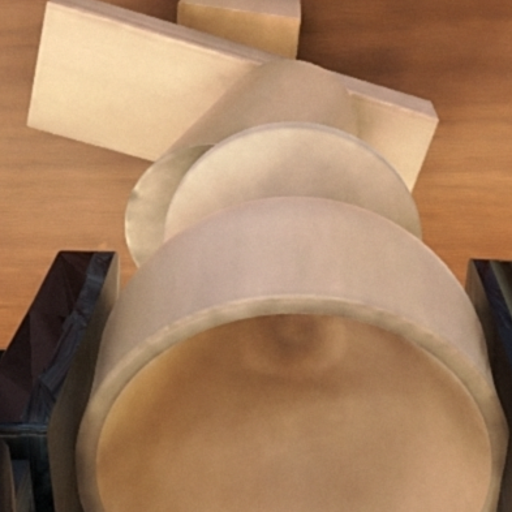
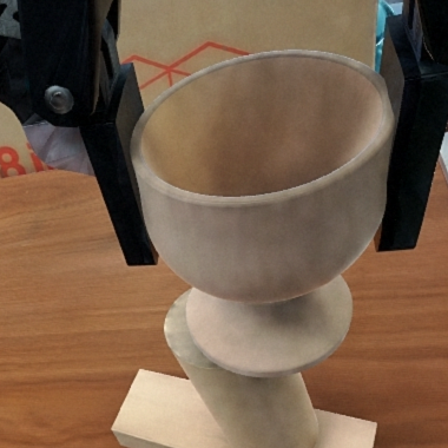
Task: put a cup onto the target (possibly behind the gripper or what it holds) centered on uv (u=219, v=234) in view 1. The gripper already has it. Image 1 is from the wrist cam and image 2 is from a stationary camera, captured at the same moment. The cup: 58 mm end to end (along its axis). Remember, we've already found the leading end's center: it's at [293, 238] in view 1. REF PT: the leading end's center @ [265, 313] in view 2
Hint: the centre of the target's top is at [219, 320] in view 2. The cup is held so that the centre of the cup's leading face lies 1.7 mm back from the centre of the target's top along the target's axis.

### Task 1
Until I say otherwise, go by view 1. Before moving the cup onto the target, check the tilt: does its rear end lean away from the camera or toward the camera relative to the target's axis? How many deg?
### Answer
away, 1 degree
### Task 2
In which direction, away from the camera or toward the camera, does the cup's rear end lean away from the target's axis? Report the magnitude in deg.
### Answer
away, 1 degree
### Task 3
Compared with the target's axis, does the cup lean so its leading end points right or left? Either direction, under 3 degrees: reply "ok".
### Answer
ok
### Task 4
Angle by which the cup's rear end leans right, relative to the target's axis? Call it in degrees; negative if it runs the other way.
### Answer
+1
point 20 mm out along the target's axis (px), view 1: [207, 293]
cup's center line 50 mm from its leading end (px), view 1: [296, 437]
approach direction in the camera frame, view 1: [-0.02, -0.46, 0.89]
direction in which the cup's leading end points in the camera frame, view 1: [-0.04, -0.48, 0.88]
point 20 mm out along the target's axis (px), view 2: [209, 270]
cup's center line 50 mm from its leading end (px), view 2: [256, 153]
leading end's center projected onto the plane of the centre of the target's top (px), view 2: [266, 317]
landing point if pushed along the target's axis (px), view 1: [293, 234]
